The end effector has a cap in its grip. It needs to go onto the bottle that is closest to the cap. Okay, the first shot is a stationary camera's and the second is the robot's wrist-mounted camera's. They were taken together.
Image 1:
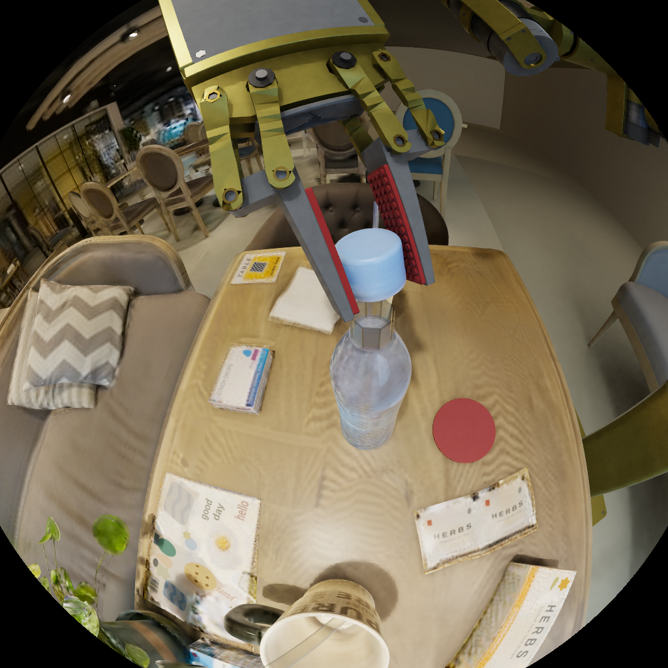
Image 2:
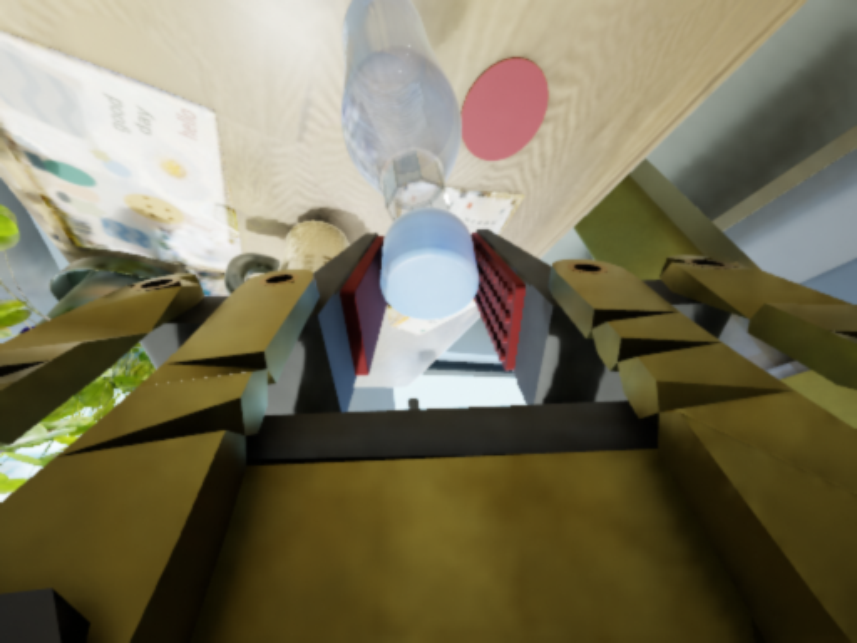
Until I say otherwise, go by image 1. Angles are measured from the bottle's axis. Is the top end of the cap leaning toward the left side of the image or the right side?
Left side
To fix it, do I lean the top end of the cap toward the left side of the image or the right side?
Right side
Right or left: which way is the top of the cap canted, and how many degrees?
Left, 9 degrees
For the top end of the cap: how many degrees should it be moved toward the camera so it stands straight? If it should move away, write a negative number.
+4°
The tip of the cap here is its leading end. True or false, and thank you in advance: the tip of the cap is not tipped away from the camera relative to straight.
True
